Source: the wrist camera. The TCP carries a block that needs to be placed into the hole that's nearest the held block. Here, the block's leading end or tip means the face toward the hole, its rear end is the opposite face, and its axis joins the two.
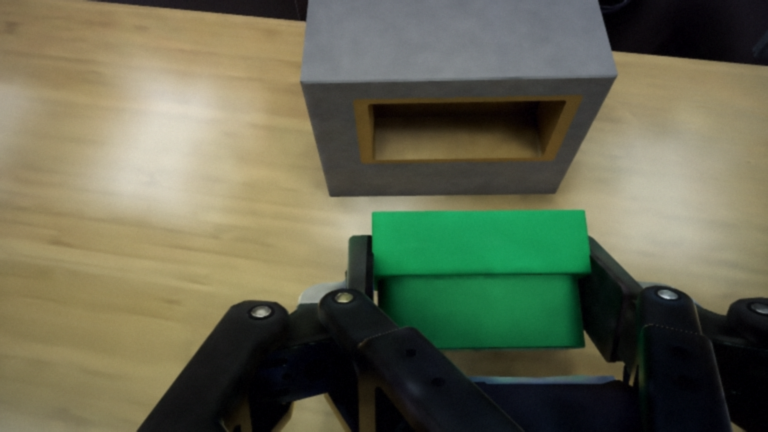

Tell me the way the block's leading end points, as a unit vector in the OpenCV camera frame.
[-0.01, -0.96, 0.28]

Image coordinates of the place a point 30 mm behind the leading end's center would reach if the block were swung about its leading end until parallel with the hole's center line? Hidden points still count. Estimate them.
x=477, y=315

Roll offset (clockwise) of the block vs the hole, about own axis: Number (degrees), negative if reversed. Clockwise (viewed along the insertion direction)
3

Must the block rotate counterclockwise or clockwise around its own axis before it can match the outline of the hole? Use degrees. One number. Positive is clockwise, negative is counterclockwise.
-3

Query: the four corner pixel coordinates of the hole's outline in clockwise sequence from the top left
x=367, y=104, x=566, y=100, x=542, y=157, x=373, y=160

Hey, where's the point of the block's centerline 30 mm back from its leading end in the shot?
x=475, y=319

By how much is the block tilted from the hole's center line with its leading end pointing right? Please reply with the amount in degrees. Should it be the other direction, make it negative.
1

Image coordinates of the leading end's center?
x=469, y=224

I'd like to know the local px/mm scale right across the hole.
2.9

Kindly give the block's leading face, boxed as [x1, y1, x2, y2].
[371, 209, 586, 237]

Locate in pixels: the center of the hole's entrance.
x=461, y=132

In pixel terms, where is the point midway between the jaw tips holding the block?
x=467, y=258

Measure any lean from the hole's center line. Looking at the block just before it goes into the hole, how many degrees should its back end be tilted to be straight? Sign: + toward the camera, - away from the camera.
+11°

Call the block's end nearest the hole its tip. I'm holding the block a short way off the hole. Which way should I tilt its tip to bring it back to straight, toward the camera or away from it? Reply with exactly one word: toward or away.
away

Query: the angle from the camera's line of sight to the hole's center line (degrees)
54°

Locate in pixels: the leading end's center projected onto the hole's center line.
x=469, y=224

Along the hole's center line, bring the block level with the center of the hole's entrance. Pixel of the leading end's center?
x=462, y=132

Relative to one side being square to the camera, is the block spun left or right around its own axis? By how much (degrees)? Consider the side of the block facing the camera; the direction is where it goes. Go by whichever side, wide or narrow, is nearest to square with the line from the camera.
right, 11°

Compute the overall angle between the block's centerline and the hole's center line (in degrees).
11°
